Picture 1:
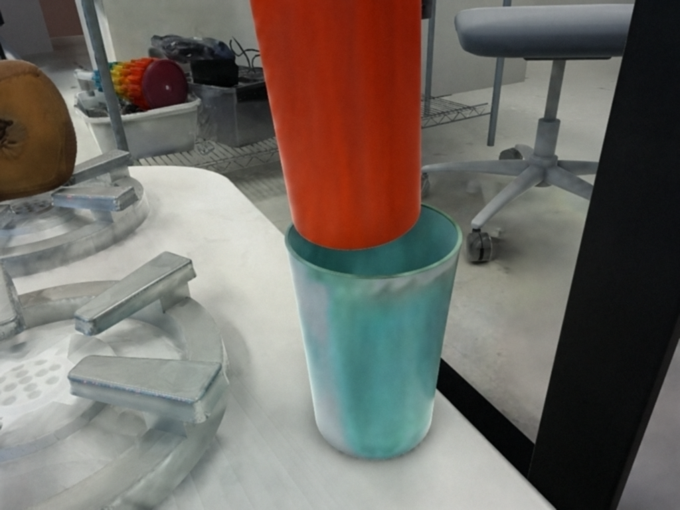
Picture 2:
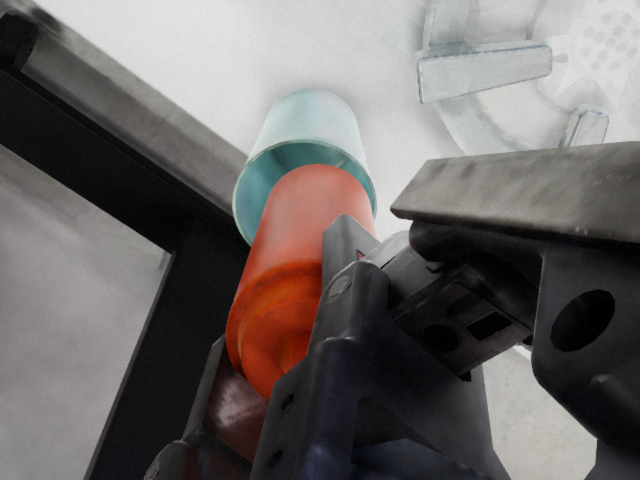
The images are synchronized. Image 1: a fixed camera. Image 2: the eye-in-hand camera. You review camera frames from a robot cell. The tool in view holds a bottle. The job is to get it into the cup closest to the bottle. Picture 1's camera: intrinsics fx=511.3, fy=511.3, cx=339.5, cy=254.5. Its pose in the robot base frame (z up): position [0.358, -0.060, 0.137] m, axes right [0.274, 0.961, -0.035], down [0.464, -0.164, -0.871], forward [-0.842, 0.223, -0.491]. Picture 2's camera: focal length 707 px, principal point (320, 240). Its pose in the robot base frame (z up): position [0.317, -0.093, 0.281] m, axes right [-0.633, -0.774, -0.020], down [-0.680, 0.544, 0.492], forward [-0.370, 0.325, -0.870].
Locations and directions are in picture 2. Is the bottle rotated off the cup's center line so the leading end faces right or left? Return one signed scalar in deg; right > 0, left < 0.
1
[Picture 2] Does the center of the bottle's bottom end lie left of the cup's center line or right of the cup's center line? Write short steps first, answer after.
Leading end at (318, 214), cup at (304, 207)
Gap along the axis ≈ 4.6 mm
Pushed straight in, it lands at (318, 208)
Its miss has a component of 14.1 px right
Scale that way ≈ 3.07 px/mm
Offset = 14.1 / 3.07 = 4.6 mm
So: right
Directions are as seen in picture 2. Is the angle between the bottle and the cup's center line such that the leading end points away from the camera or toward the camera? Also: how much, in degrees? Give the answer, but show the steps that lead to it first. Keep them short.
Leading end at (318, 214)
50 mm back along its center line: (314, 276)
If it were straight, that would be at (314, 304)
The difference has a component of 26.7 px toward the camera
At about 3.27 px/mm, that's 26.7 / 3.27 = 8.2 mm
Its tail end leans asin(8.2 / 50) = 9° that way, so its leading end points away from the camera
So: away, 9°
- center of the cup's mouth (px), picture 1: (372, 230)
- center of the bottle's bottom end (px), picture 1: (356, 212)
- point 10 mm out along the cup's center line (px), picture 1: (372, 196)
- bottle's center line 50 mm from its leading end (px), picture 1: (336, 11)
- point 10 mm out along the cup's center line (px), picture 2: (303, 222)
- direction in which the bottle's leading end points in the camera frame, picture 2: [0.02, -0.34, 0.94]
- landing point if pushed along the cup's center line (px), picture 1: (356, 228)
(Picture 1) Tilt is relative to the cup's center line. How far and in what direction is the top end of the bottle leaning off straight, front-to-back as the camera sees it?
9° toward the camera
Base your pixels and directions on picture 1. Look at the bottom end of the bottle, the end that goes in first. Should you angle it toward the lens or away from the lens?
toward
